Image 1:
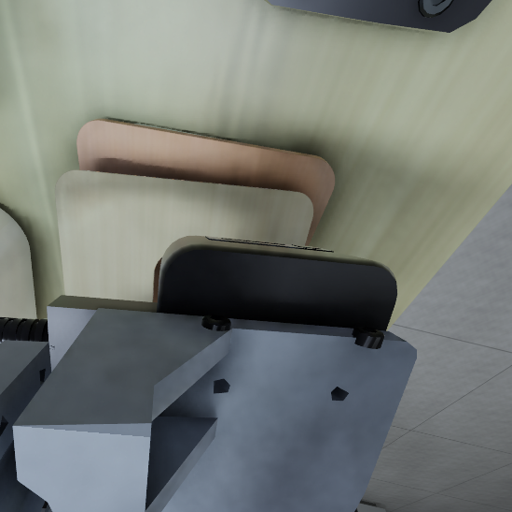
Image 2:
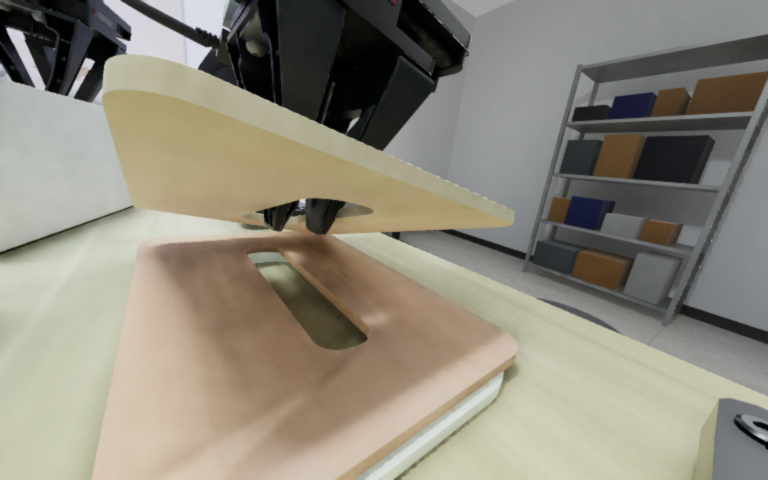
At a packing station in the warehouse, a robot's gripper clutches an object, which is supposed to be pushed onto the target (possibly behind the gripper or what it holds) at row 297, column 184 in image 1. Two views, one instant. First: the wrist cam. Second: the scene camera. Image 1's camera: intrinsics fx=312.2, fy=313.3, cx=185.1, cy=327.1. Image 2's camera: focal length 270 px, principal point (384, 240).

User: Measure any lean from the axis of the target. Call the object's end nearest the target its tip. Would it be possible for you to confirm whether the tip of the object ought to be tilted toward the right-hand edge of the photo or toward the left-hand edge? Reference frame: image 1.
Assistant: It ought to be tilted toward the right-hand edge.

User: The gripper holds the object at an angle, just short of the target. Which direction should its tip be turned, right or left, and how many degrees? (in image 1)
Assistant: Right, 9 degrees

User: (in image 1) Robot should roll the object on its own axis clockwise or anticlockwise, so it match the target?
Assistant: clockwise

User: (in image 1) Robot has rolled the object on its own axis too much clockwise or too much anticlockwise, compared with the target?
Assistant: anticlockwise

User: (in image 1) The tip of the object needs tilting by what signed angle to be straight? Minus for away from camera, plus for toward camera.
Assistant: +17°

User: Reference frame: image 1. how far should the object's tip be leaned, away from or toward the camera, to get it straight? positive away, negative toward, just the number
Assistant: -17°
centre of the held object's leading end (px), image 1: (176, 333)
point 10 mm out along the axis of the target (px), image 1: (182, 308)
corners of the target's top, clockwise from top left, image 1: (71, 114), (347, 162), (243, 392), (103, 365)
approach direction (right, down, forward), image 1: [0.15, -0.70, 0.70]
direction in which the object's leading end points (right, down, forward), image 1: [-0.07, -0.50, 0.86]
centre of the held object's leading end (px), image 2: (295, 215)
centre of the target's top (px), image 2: (292, 279)
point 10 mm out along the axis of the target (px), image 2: (292, 260)
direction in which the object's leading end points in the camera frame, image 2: [-0.08, 0.99, -0.08]
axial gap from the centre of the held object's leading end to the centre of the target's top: 32 mm
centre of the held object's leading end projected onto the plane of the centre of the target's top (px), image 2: (292, 279)
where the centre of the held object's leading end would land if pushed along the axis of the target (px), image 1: (185, 297)
